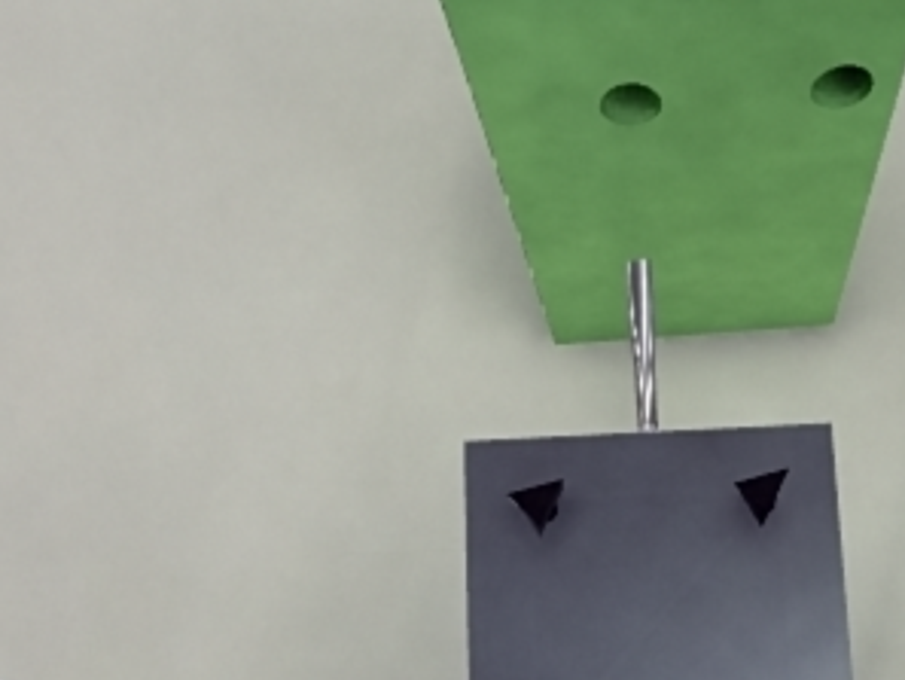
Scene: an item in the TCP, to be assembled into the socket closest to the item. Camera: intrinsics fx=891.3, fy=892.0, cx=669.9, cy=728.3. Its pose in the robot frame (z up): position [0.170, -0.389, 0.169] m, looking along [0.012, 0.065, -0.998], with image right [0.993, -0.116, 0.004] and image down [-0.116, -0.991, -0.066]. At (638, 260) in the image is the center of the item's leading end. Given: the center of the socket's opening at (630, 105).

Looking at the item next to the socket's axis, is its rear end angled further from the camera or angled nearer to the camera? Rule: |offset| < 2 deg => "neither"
further
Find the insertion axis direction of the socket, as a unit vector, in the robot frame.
[0.06, 1.00, 0.00]
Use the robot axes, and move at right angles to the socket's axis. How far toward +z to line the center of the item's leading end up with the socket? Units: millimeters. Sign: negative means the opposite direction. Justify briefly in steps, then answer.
Move to the right ≈ 0.1 mm, along [1.00, -0.06, 0.00]
Move further from the camera ≈ 0.3 mm, along [0.00, 0.00, -1.00]
z: 0.1 × 0.0 + 0.3 × -1.0 = -0.3 mm
So: -0.3
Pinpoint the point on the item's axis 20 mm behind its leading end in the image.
(646, 409)
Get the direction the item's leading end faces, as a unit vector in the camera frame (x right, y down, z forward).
[-0.05, -0.96, -0.28]
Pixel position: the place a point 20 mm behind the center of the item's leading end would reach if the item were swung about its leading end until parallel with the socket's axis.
(646, 397)
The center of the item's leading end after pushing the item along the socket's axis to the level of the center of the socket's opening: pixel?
(629, 104)
